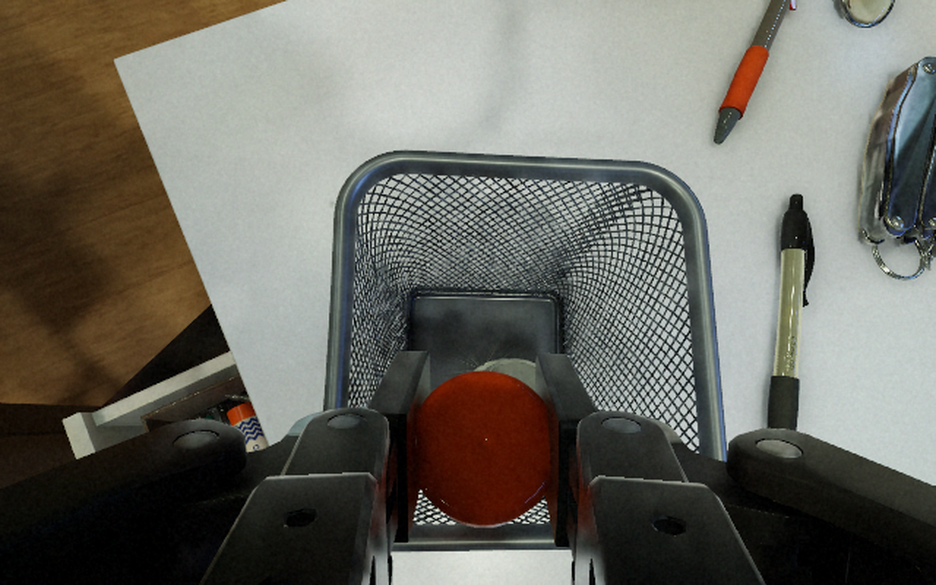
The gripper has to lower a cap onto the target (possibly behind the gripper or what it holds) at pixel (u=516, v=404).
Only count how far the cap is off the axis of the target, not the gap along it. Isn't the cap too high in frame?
No
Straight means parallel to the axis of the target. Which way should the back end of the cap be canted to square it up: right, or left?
It should be canted right.
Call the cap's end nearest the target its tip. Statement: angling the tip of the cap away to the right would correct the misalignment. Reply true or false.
false
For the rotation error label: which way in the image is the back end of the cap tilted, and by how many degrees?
Left, 5°
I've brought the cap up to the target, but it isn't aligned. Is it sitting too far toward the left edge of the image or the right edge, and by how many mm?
The left edge, 11 mm
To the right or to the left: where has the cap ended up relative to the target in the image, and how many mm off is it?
To the left, 11 mm
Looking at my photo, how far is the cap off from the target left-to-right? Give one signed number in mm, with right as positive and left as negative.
-11 mm
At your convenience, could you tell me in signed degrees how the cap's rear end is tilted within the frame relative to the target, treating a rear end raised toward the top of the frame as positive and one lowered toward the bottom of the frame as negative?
+12°
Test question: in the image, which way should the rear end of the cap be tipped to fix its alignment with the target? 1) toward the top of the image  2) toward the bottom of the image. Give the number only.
2
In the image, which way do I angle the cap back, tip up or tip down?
Tip up
